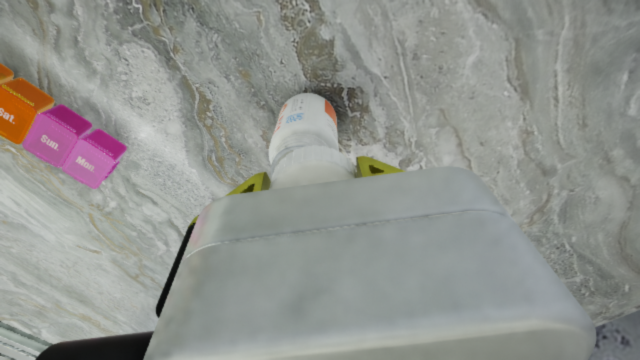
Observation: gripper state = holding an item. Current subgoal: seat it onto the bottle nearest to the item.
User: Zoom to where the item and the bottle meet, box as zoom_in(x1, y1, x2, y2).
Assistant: zoom_in(260, 20, 470, 230)
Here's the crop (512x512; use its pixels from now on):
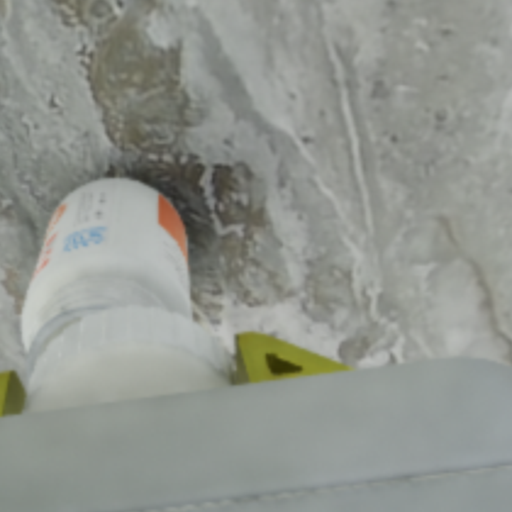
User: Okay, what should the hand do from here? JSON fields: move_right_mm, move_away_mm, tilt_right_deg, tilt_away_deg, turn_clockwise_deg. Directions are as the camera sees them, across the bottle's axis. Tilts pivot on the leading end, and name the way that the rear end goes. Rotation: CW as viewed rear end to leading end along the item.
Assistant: {"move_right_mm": -7.6, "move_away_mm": 12.7, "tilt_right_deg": -2, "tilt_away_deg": 7, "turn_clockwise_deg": 0}
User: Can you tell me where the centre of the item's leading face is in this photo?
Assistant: (135, 407)
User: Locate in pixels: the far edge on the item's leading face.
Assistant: (126, 498)
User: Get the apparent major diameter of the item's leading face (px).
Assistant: 216 px
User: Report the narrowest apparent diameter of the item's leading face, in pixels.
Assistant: 191 px
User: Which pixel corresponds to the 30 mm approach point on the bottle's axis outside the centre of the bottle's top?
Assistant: (92, 453)
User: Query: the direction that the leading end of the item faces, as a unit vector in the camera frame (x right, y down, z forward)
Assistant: [-0.02, -0.43, 0.90]
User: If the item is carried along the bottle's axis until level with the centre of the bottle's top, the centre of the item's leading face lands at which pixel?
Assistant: (139, 329)
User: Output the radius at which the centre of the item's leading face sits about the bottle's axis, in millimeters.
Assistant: 14.8 mm
